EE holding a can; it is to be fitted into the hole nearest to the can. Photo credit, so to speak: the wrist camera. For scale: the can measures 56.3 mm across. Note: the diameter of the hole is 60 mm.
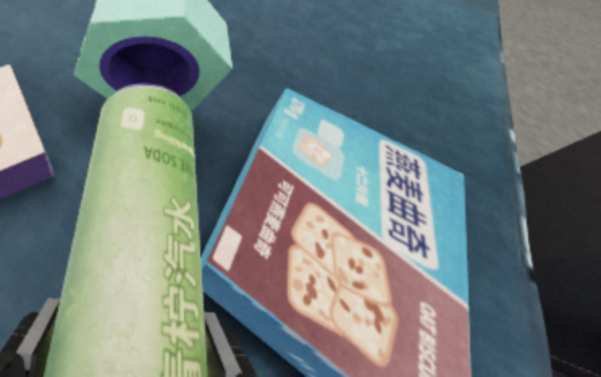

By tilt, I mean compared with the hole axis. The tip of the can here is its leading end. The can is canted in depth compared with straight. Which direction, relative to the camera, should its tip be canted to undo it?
Toward the camera
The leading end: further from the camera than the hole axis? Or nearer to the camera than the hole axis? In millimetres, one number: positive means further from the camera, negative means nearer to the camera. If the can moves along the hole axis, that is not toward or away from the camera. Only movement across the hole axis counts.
-7
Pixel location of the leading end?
(146, 109)
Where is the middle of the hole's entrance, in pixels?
(148, 72)
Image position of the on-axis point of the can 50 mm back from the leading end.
(140, 186)
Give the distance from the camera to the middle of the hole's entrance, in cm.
22.9 cm
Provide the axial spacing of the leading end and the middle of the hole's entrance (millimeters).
36 mm
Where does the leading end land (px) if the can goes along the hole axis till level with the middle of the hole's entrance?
(150, 66)
